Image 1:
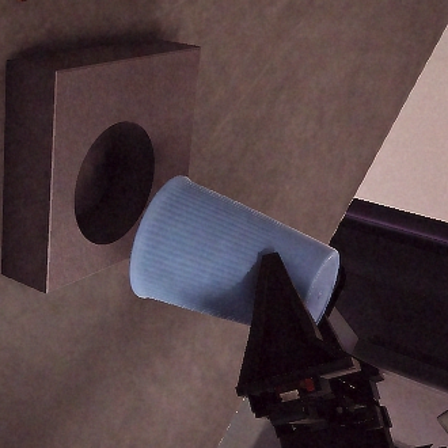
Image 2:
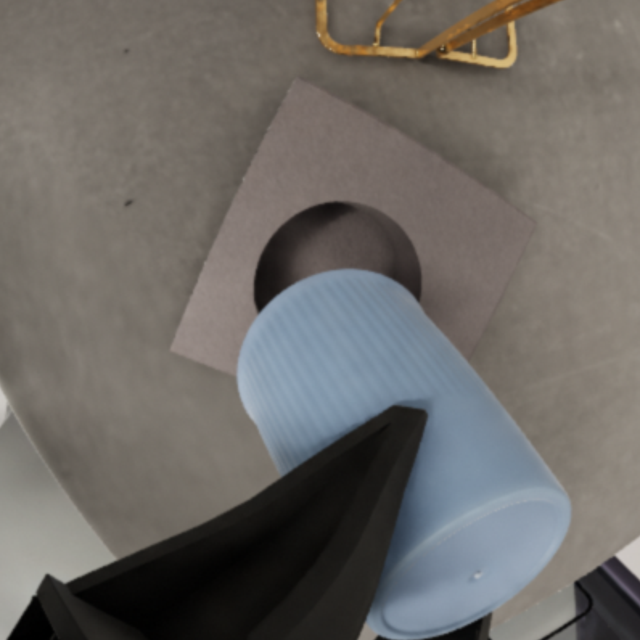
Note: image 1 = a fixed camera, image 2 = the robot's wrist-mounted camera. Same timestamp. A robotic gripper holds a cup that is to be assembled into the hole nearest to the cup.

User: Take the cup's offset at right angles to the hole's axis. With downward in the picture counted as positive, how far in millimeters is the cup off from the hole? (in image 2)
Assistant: +23.9 mm
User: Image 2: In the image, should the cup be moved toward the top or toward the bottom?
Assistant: Top
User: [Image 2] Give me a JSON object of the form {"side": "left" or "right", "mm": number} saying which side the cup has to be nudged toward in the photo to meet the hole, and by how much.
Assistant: {"side": "right", "mm": 11.0}
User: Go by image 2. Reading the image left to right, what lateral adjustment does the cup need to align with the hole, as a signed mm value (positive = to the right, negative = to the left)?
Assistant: +11.0 mm
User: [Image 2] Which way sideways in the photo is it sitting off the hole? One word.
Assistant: left
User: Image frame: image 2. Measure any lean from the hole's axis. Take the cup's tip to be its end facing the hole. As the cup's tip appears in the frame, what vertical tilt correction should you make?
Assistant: Tip tilted down
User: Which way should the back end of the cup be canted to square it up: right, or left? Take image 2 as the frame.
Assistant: It should be canted left.
